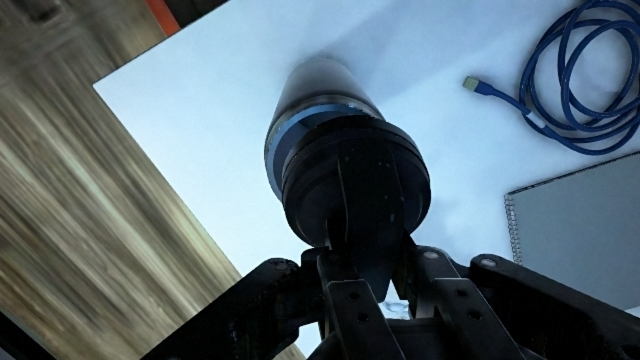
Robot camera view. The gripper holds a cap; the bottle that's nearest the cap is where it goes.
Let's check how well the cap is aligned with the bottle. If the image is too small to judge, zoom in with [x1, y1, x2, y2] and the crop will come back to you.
[210, 80, 480, 350]
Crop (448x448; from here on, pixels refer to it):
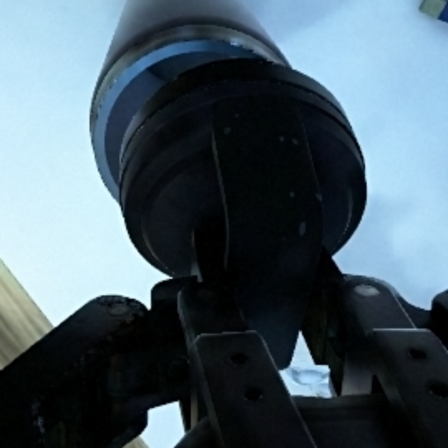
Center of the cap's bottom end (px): [233, 146]
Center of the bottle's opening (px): [200, 146]
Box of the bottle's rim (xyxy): [104, 50, 296, 229]
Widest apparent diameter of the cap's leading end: 204 px
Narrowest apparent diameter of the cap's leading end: 156 px
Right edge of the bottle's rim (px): [296, 125]
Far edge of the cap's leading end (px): [246, 215]
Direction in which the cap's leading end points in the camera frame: [-0.05, -0.65, 0.76]
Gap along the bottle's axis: 11.6 mm
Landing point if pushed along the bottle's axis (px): [229, 134]
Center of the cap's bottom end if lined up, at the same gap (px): [202, 159]

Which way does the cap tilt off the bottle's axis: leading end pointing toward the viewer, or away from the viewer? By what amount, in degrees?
Toward, 15.9°

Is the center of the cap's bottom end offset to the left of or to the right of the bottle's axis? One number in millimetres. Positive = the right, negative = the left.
11.2

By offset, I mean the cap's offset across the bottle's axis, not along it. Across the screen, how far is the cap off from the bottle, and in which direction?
11.2 mm to the right
